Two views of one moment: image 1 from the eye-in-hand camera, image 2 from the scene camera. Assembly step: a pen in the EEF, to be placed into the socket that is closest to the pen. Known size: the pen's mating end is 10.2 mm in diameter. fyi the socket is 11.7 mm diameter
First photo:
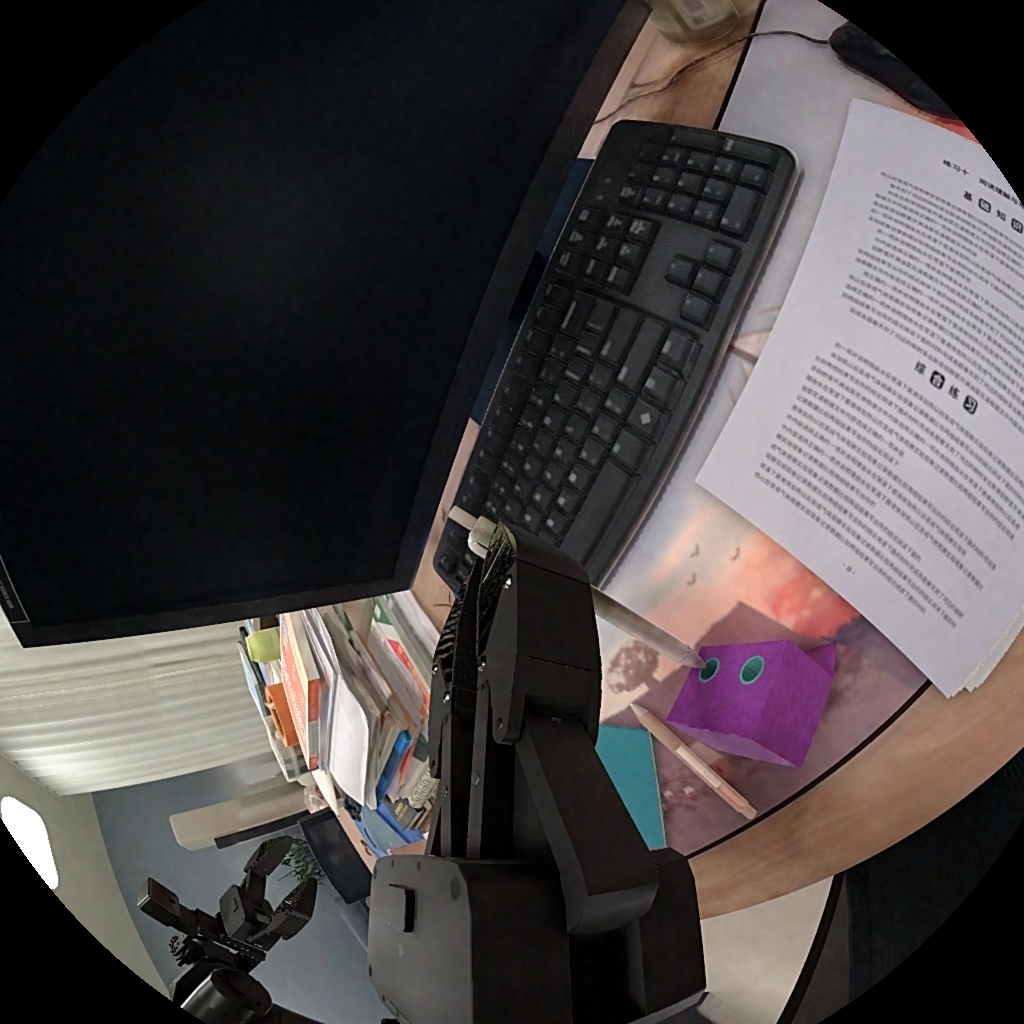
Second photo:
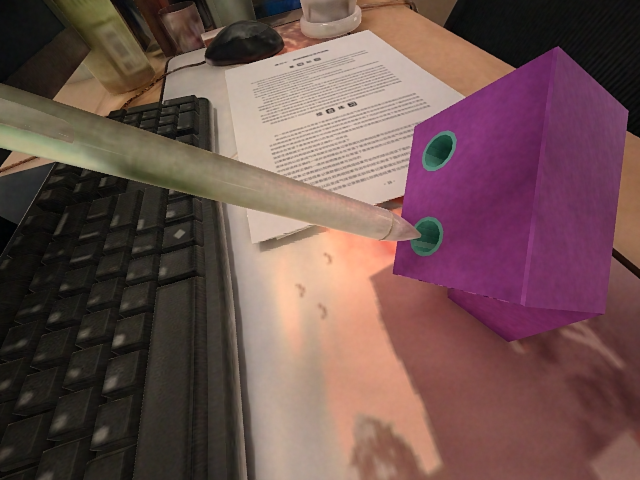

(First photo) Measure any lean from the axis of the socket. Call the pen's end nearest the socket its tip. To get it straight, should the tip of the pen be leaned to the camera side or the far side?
Lean it 3° to the camera side.
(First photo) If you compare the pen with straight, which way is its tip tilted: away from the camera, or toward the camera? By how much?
Away from the camera, 3 degrees
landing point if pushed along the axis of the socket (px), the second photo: (425, 236)
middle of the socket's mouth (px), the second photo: (425, 236)
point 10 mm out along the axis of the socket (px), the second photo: (403, 231)
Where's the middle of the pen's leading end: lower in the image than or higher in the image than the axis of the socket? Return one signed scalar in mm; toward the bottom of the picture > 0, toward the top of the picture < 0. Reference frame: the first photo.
0.0
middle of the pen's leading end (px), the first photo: (705, 667)
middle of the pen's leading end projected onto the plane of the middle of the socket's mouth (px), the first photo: (708, 669)
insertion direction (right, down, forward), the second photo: [0.91, 0.16, 0.38]
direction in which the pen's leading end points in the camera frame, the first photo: [0.84, 0.53, 0.05]
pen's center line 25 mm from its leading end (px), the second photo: (363, 219)
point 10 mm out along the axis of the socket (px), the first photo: (696, 660)
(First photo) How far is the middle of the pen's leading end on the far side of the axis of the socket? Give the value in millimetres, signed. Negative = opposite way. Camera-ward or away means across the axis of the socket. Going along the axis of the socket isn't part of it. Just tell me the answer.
0.2
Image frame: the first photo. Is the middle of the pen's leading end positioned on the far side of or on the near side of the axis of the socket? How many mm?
0.2 mm to the far side
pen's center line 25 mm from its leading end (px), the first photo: (670, 646)
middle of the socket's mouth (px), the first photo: (709, 669)
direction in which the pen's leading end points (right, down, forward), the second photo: [0.88, 0.19, 0.44]
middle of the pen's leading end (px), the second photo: (419, 235)
